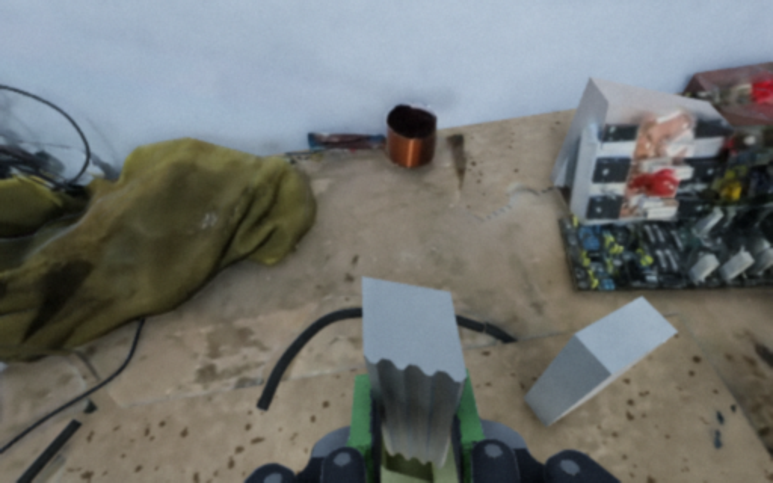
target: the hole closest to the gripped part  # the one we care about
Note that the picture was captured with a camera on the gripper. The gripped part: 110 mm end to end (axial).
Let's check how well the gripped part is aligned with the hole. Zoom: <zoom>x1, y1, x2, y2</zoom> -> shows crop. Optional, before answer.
<zoom>310, 273, 520, 483</zoom>
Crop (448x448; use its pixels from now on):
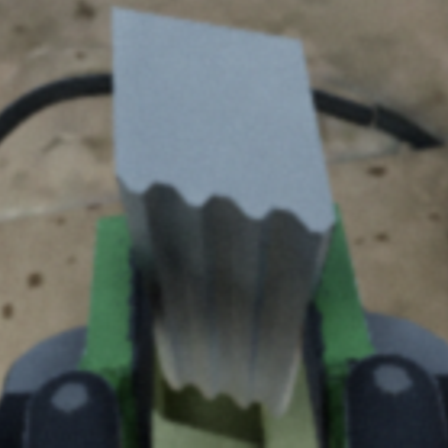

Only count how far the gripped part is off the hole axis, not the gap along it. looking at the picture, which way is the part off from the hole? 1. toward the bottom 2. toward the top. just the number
2

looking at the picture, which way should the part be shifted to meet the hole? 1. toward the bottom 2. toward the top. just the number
1

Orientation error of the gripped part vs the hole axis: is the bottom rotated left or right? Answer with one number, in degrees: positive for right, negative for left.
-1

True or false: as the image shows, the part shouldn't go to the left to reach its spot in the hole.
False

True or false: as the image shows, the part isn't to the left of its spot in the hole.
True

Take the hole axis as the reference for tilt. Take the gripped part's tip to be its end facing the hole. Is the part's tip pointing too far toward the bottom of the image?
Yes

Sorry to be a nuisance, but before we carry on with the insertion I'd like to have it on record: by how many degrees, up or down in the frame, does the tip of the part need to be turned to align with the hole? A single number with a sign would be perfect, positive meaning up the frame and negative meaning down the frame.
+4°

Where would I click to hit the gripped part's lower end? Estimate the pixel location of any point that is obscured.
x=218, y=335

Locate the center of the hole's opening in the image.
x=205, y=365

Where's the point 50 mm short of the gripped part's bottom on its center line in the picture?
x=215, y=262

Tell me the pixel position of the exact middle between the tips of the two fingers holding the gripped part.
x=221, y=252

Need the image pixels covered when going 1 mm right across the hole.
3.9

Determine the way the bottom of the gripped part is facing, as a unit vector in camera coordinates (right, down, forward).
[0.06, 0.65, 0.76]

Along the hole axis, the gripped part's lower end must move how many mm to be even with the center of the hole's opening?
Hard to tell when looking along the axis: probably 9 to 34 mm. A look from the side would help.

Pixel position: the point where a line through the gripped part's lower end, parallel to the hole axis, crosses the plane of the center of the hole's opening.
x=219, y=350

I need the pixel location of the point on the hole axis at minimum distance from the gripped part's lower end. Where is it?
x=203, y=350
